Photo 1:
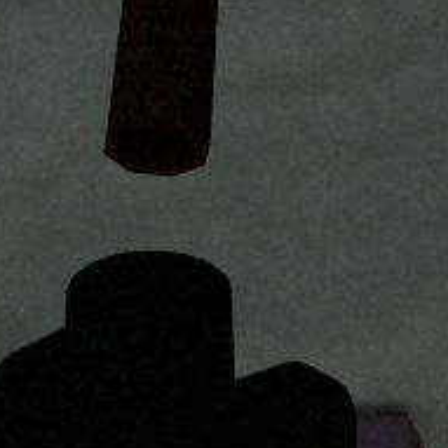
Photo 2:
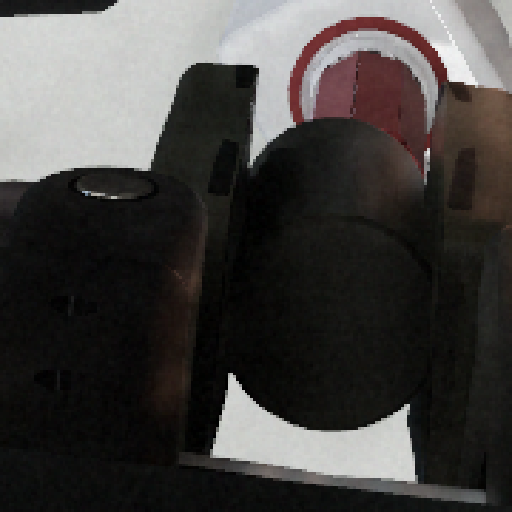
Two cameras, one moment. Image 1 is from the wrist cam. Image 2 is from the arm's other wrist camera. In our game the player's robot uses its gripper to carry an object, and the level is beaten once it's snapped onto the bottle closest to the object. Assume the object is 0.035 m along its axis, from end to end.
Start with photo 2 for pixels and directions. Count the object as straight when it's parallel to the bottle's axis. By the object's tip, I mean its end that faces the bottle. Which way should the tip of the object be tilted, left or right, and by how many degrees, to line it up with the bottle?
Right, 1.6 degrees

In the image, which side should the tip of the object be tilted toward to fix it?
Right

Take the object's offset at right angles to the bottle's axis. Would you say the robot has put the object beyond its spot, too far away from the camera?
No

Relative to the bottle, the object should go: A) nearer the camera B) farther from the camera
B

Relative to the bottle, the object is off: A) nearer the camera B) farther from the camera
A

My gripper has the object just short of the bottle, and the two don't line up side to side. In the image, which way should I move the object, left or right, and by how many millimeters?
Right, 2.3 mm

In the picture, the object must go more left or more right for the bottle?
More right

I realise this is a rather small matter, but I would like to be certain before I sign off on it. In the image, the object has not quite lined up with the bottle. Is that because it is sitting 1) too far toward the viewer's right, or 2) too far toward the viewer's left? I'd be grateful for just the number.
2

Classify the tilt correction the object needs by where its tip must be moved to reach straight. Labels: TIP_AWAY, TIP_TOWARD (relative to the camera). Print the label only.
TIP_TOWARD

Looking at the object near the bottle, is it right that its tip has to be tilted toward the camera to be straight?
Yes
